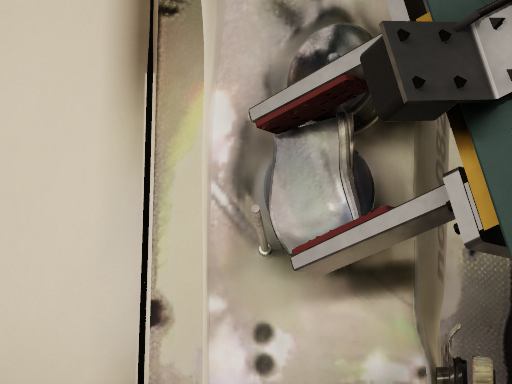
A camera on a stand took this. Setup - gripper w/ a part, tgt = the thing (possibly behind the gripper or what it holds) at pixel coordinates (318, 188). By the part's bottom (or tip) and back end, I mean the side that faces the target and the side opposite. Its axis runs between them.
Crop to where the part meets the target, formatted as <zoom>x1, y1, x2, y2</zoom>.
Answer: <zoom>180, 90, 410, 320</zoom>
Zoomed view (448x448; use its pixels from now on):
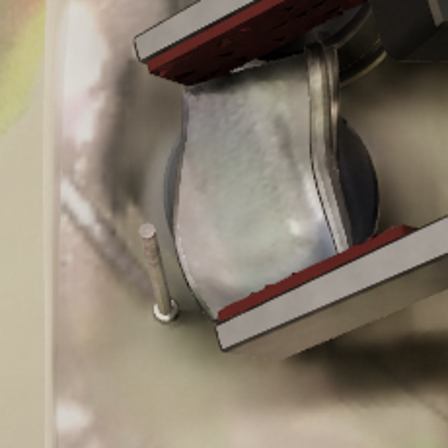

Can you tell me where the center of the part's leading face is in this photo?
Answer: [259, 187]

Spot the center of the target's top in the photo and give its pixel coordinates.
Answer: [269, 192]

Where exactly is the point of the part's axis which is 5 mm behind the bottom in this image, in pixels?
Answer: [258, 178]

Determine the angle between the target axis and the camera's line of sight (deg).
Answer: 18 deg

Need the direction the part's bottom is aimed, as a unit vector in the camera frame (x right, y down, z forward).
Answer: [0.06, 0.32, 0.95]

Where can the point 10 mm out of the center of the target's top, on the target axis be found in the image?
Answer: [267, 175]

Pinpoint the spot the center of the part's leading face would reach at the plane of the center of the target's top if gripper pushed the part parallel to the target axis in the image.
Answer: [260, 196]

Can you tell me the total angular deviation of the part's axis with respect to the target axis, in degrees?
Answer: 1 deg
